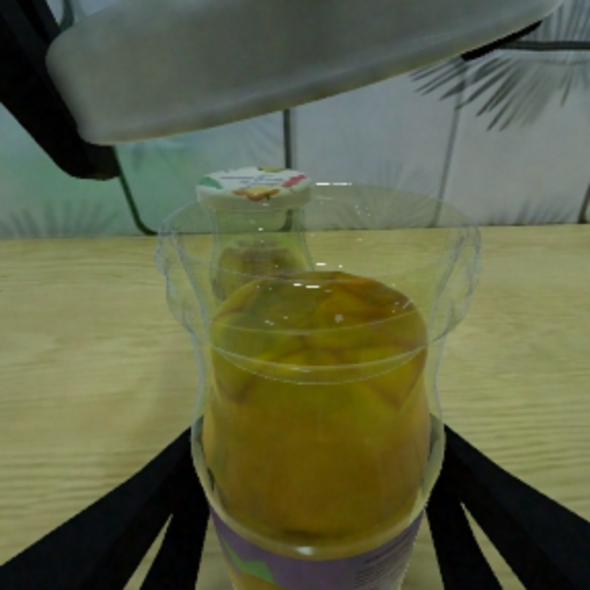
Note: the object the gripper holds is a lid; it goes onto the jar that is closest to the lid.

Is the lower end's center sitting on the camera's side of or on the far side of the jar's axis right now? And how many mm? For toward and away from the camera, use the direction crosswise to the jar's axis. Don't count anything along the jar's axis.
2 mm to the camera's side
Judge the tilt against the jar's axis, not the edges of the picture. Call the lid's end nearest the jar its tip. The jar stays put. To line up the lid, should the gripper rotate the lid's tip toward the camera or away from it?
Rotate the tip 5° toward the camera.
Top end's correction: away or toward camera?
away
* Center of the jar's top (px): [318, 213]
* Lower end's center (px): [302, 67]
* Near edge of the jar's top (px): [322, 289]
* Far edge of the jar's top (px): [316, 176]
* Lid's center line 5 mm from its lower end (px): [293, 20]
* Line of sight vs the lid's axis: 86 degrees
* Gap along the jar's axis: 21 mm
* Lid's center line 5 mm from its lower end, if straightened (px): [302, 19]
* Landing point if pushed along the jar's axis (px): [304, 218]
